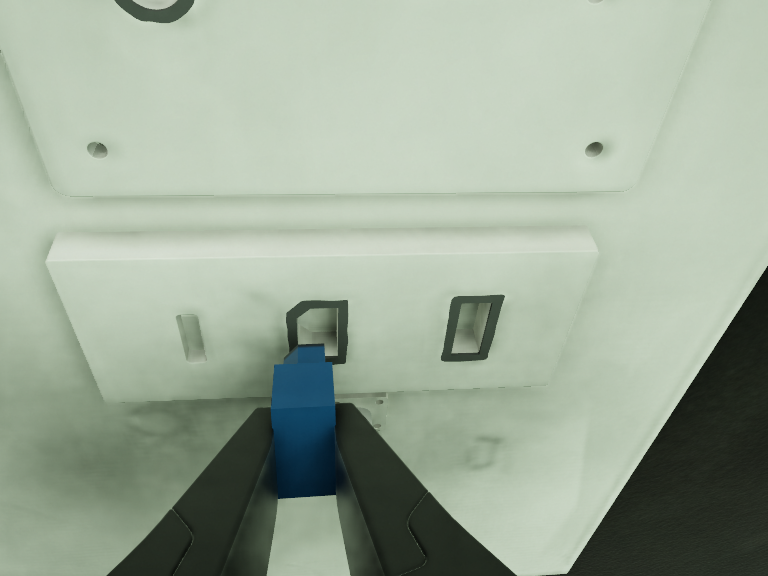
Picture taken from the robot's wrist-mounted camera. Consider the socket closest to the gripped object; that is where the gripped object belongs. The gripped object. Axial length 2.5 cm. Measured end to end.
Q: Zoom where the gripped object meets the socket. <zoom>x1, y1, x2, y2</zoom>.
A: <zoom>150, 230, 470, 550</zoom>
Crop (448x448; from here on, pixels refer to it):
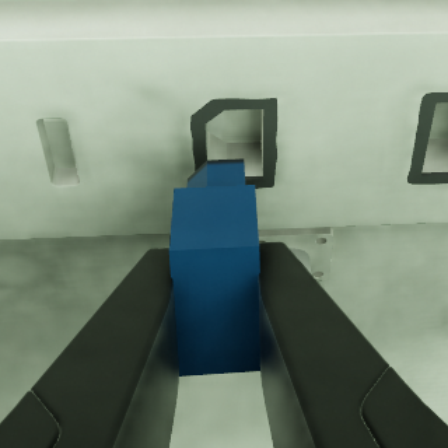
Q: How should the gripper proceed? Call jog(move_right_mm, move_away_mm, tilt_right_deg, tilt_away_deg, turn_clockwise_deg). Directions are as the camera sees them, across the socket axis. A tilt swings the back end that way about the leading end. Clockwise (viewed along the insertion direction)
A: jog(3.0, 0.3, 0, 20, 0)
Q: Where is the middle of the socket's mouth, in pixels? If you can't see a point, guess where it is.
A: (234, 146)
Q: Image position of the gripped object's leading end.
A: (217, 207)
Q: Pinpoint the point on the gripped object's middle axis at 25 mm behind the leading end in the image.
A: (217, 311)
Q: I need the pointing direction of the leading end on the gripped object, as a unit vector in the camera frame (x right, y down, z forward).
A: [-0.11, -0.43, 0.90]
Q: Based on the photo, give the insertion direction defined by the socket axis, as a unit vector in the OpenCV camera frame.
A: [-0.09, -0.71, 0.70]
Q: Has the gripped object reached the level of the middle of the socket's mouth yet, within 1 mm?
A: no
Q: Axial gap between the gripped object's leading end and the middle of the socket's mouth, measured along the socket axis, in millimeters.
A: 12.9 mm
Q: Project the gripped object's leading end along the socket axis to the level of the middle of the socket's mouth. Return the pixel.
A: (217, 145)
